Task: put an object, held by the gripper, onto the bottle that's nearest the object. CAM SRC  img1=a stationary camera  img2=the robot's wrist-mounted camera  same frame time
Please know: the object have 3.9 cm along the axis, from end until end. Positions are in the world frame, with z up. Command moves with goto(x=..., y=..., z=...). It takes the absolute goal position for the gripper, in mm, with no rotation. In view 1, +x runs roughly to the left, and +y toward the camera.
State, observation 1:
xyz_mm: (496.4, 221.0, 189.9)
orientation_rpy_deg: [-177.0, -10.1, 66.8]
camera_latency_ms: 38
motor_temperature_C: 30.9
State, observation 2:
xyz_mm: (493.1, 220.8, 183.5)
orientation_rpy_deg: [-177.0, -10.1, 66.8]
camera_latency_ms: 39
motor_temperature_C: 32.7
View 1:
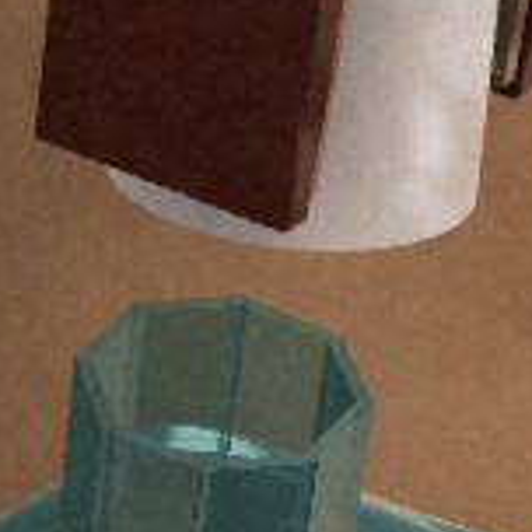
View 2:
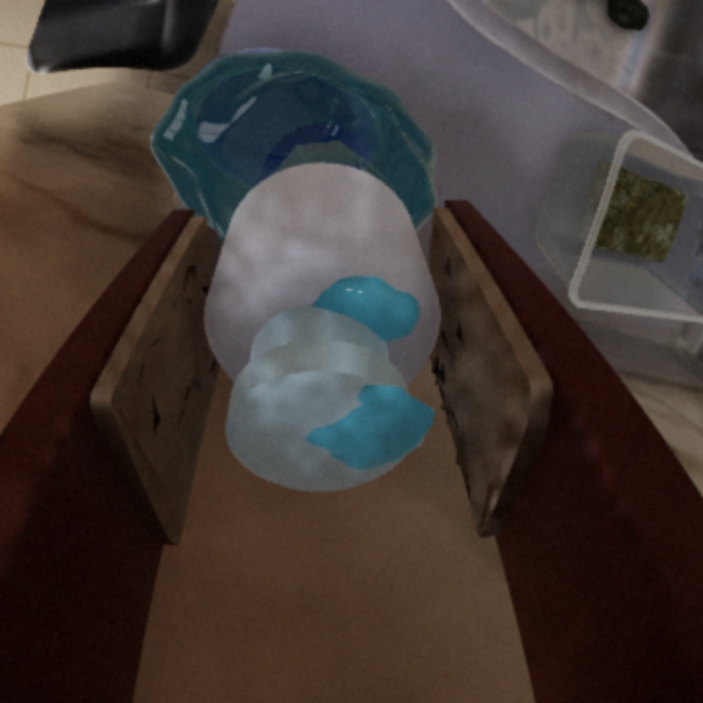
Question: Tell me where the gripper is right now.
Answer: (493.1, 220.8, 183.5)

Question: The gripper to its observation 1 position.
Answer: goto(x=496.4, y=221.0, z=189.9)
